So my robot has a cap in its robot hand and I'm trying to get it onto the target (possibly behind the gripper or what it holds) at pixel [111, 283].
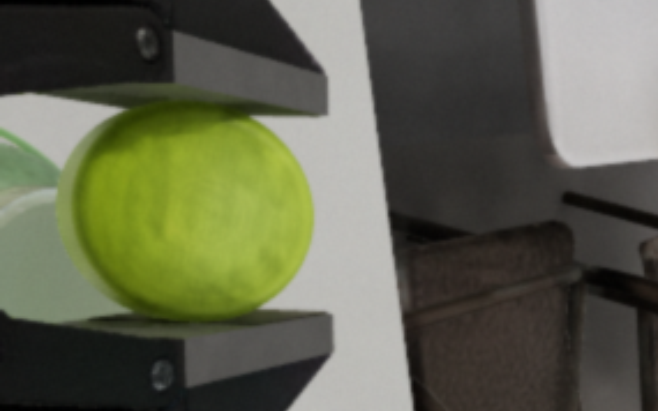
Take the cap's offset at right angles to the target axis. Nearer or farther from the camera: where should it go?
farther
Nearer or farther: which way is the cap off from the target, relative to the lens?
Nearer
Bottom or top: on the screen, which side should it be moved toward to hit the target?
bottom
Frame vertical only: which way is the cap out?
Toward the top
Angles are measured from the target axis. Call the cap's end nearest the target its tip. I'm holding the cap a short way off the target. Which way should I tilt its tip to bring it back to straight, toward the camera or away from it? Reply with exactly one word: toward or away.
toward
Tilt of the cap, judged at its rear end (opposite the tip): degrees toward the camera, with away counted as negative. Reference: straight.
25°
